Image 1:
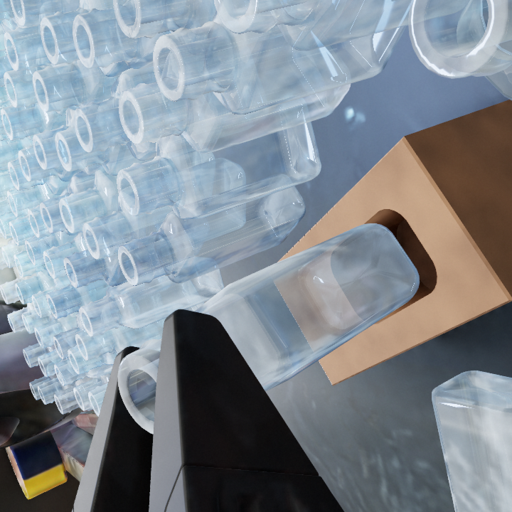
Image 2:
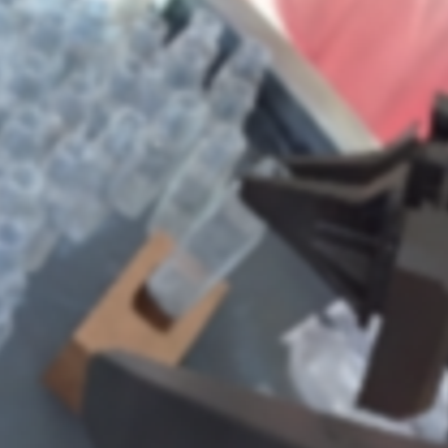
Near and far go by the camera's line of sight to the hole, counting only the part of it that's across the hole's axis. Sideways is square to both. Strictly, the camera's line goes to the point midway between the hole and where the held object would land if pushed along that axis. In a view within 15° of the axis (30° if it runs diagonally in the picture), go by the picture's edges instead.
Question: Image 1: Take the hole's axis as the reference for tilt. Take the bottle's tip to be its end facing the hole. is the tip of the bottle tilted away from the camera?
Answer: yes
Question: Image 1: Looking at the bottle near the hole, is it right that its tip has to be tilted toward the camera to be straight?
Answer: Yes
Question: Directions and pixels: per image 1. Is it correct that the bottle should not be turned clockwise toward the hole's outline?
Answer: Yes
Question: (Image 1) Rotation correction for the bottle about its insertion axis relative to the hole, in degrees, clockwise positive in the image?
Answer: -2.0
